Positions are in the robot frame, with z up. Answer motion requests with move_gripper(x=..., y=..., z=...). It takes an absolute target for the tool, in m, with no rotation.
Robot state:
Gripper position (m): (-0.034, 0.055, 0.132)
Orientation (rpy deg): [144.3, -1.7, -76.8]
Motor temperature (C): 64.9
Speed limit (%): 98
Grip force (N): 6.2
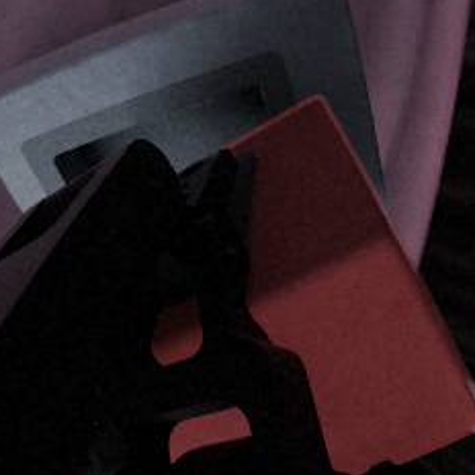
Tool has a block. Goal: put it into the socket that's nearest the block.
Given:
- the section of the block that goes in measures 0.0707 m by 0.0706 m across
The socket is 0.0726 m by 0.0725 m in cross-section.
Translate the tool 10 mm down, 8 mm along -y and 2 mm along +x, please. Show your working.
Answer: Now at (-0.034, 0.055, 0.132)
Move by (0.002, -0.008, -0.010)
x: -0.034 + 0.002 = -0.032
y: 0.055 - 0.008 = 0.047
z: 0.132 - 0.010 = 0.122
Final answer: move_gripper(x=-0.032, y=0.047, z=0.122)
